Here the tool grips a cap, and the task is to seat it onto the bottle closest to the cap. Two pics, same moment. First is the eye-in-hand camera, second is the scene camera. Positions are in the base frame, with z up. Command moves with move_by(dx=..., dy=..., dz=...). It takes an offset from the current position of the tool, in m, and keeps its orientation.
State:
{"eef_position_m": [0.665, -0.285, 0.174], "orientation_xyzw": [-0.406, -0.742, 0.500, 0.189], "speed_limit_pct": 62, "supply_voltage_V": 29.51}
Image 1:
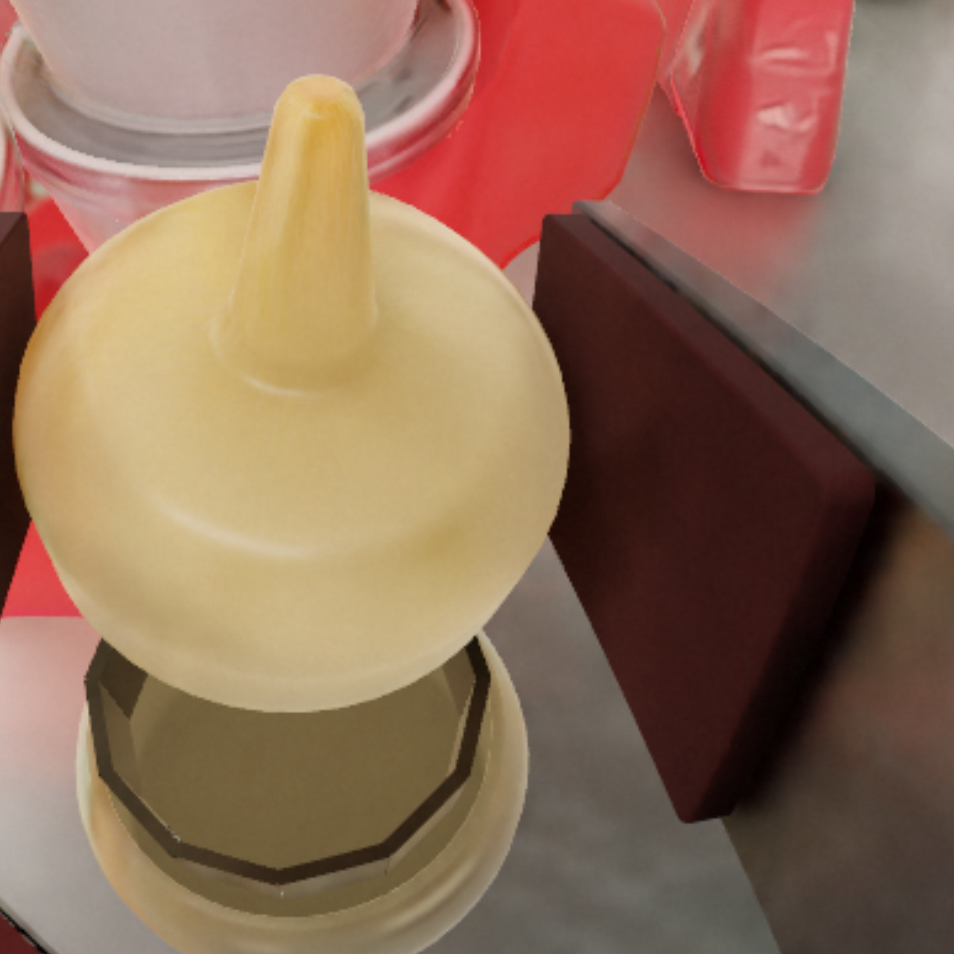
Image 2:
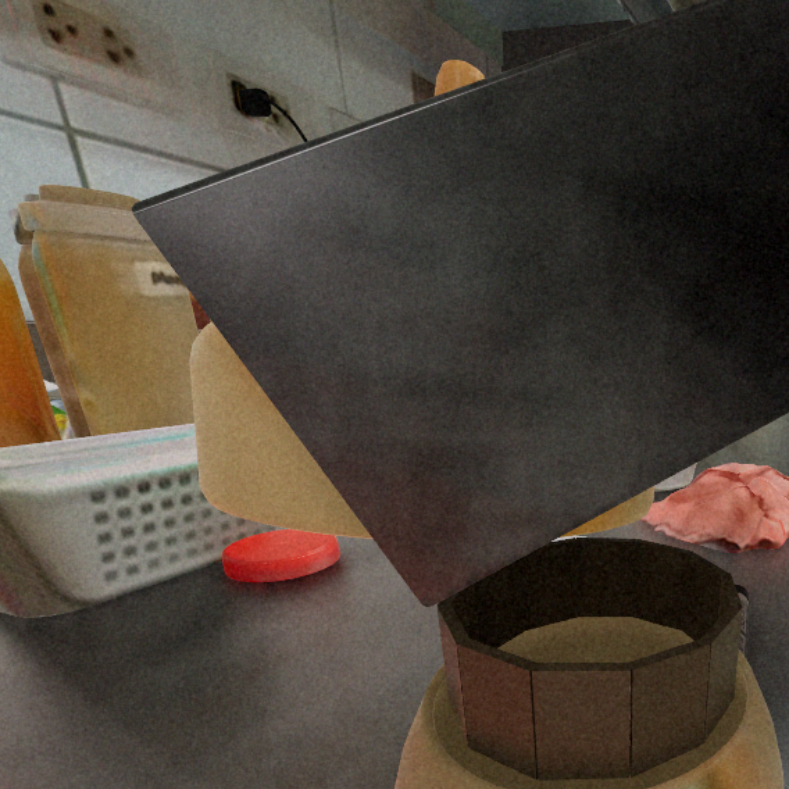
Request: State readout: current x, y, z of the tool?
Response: [0.665, -0.285, 0.174]
